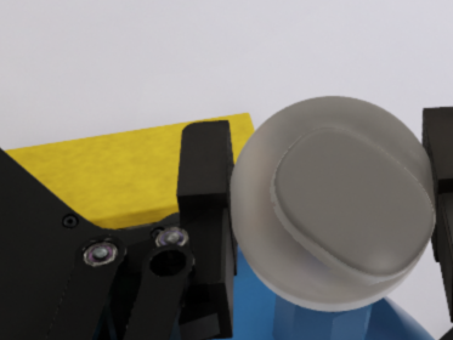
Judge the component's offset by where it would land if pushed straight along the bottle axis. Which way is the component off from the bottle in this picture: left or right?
left
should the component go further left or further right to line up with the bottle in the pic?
further right
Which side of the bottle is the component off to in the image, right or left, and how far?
Left, 0.9 mm
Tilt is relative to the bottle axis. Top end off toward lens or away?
toward
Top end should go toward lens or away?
away
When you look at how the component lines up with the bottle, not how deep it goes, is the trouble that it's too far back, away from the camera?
Yes
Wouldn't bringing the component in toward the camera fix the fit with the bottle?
Yes
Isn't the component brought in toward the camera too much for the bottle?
No
